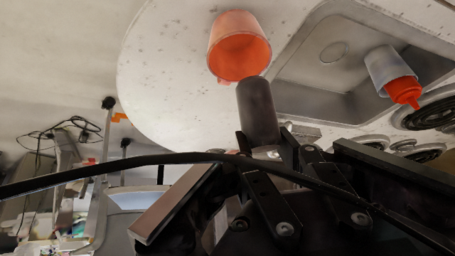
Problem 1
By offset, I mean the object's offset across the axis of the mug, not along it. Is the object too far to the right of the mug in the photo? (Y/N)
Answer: Y
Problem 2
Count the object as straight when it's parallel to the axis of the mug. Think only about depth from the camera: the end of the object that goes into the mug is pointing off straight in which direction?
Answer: Toward the camera
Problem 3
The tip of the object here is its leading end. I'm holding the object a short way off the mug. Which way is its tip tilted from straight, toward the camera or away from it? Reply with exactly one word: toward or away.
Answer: toward
